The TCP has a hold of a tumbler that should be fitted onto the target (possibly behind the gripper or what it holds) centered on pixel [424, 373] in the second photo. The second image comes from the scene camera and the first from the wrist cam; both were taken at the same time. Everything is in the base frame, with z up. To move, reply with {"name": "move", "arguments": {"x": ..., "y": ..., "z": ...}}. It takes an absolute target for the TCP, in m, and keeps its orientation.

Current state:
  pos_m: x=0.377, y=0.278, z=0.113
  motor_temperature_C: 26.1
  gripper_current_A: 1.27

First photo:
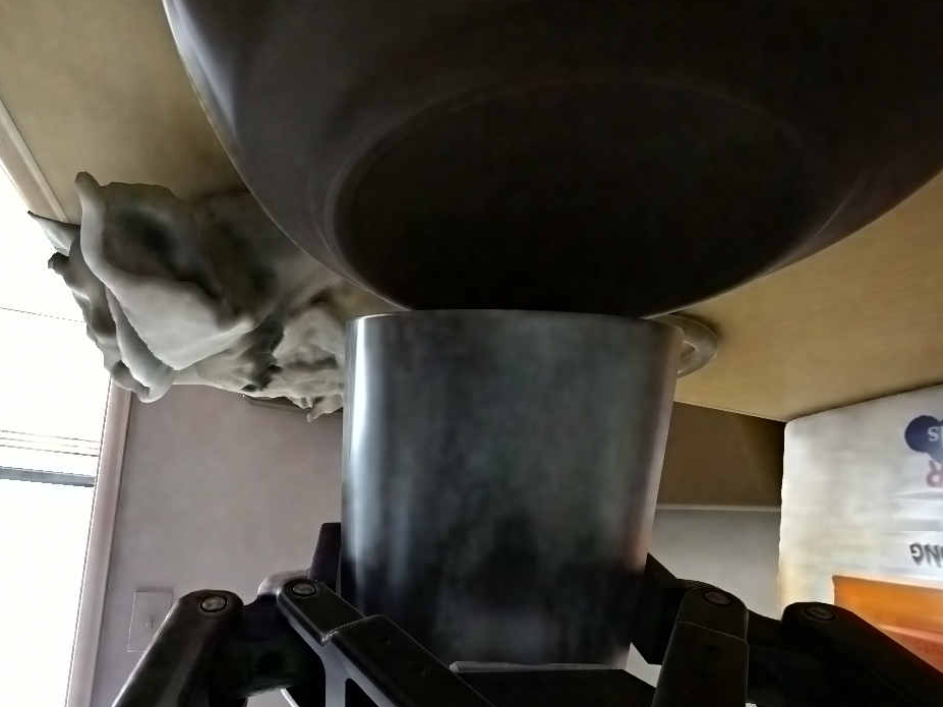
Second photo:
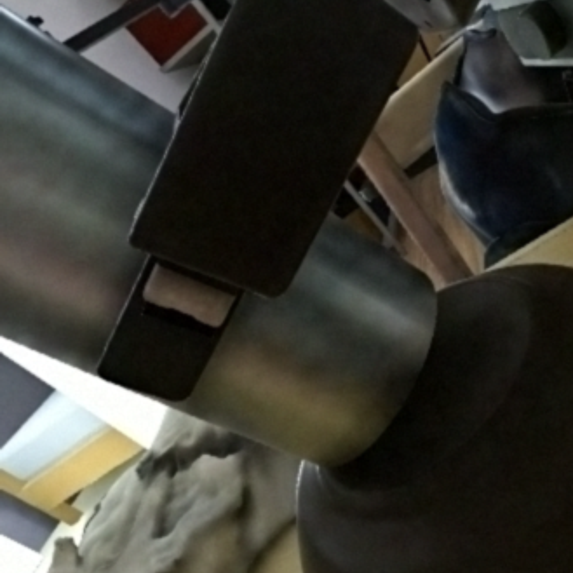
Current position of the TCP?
x=0.377, y=0.278, z=0.113

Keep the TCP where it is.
{"name": "move", "arguments": {"x": 0.377, "y": 0.278, "z": 0.113}}
